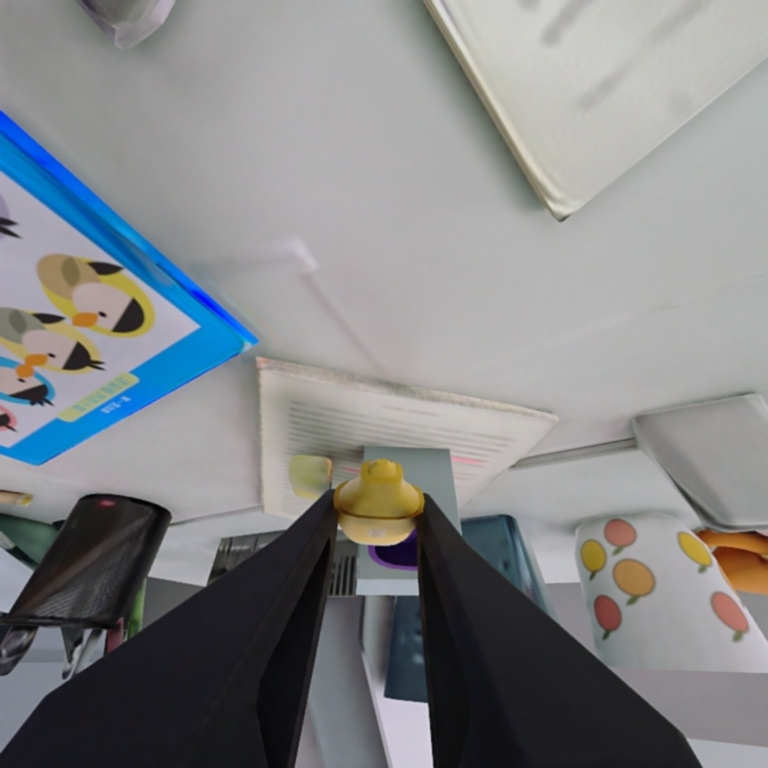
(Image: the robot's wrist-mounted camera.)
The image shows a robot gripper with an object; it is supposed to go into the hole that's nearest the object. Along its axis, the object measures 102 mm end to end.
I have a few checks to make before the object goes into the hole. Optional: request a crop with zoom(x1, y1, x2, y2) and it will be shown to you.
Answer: zoom(240, 380, 460, 600)
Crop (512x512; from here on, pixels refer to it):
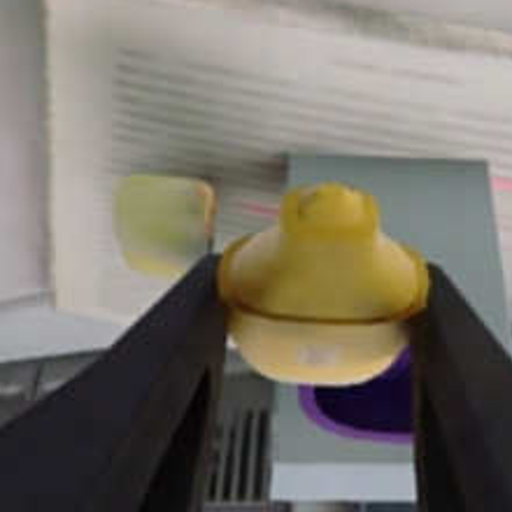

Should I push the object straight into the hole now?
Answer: No. Tilt the object's rear end 3° to the right and 8° toward the top of the picture, pivoting on its leading end. Shift the object 16.3 mm to the right and 3.5 mm toward the bottom of the picture. Then slide it straight in.

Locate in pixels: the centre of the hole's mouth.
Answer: [393, 385]

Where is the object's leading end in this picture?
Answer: [316, 352]

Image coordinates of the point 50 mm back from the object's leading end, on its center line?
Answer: [320, 305]

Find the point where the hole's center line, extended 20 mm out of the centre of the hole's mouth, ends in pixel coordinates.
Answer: [408, 359]

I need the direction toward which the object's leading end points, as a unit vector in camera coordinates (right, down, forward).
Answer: [-0.03, 0.52, 0.86]

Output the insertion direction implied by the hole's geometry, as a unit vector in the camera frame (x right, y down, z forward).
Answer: [-0.08, 0.62, 0.78]

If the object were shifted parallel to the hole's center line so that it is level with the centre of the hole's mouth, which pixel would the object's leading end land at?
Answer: [313, 365]
